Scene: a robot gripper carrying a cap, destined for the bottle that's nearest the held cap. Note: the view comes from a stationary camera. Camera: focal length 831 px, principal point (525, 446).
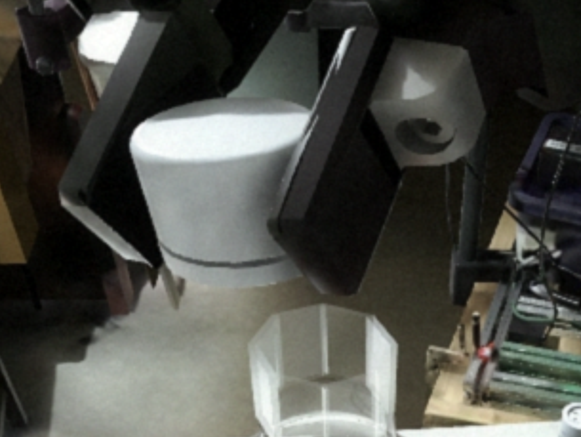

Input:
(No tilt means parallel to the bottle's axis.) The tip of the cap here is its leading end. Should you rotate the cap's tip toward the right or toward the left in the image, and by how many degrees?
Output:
Toward the left, 6°

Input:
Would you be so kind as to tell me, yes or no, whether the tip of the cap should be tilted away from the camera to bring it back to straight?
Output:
Yes

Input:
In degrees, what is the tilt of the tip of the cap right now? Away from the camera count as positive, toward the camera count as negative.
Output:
-3°

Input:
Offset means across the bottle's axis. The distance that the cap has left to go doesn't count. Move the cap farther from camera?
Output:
No
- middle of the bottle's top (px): (324, 343)
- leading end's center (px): (256, 243)
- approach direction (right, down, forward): [-0.13, 0.74, 0.66]
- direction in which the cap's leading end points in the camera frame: [-0.01, 0.76, 0.65]
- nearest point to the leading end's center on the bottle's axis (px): (321, 270)
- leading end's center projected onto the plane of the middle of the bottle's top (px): (263, 316)
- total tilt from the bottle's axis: 7 deg
